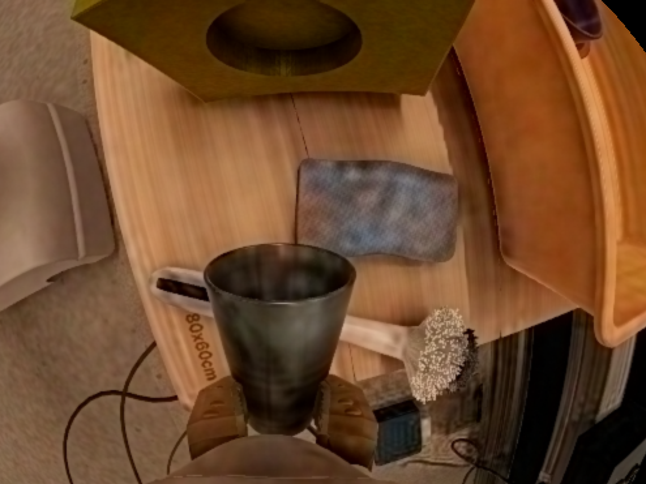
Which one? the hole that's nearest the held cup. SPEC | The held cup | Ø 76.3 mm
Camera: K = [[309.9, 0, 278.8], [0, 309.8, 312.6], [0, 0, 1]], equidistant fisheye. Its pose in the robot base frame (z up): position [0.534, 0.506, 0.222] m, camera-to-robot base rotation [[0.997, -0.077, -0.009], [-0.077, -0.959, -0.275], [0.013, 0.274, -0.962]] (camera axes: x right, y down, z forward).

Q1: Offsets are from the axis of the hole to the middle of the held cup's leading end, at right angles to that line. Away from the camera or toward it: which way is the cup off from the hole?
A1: away
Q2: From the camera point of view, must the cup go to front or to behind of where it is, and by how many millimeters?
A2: To front, 8.7 mm
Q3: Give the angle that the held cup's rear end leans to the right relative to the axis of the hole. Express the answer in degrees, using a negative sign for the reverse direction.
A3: +1
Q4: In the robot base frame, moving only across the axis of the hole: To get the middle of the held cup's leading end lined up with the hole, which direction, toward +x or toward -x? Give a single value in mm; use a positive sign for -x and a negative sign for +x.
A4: -0.5
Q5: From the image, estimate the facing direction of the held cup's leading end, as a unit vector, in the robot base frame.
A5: [0.07, 0.97, 0.25]
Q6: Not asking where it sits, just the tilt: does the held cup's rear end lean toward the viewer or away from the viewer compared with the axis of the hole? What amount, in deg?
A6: Away, 14°
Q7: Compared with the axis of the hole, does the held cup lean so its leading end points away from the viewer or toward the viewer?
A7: Toward
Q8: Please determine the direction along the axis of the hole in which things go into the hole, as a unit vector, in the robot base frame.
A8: [0.09, 1.00, 0.00]
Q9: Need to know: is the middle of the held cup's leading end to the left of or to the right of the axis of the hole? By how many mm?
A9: Left, 0.7 mm
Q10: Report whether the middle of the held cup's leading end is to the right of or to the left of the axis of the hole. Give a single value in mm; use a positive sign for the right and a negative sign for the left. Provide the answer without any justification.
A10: -0.7
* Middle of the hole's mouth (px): [284, 43]
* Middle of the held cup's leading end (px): [279, 265]
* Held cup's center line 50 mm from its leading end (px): [279, 348]
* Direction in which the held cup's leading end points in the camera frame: [0.00, -0.86, -0.50]
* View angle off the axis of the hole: 56°
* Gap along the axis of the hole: 114.4 mm
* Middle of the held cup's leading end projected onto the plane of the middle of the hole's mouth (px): [282, 52]
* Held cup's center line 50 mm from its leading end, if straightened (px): [278, 359]
